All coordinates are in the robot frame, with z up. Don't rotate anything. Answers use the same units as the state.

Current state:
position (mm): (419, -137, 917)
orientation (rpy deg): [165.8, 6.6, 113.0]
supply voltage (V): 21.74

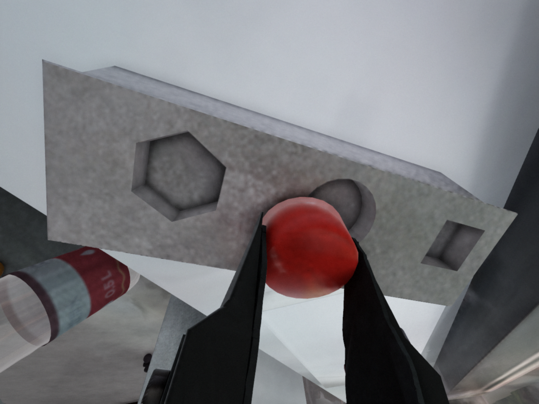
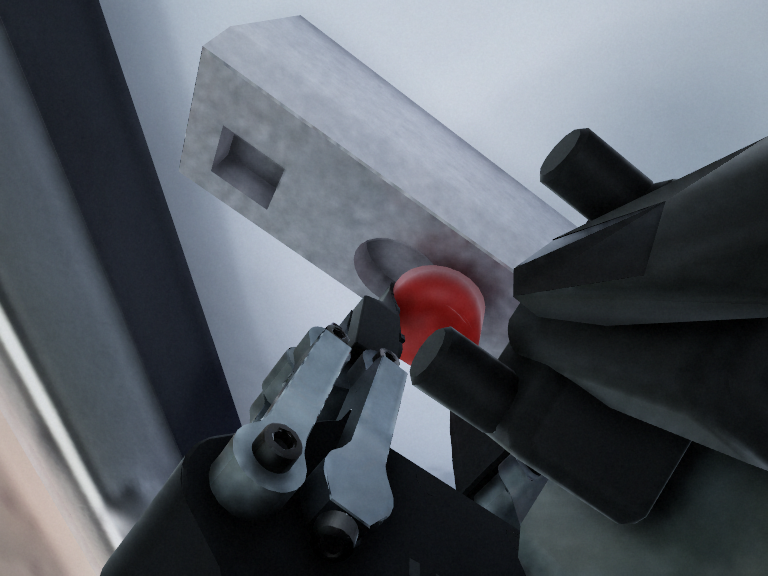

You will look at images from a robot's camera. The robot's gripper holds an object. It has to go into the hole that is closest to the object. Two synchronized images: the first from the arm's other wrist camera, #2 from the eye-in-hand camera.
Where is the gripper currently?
(419, -137, 917)
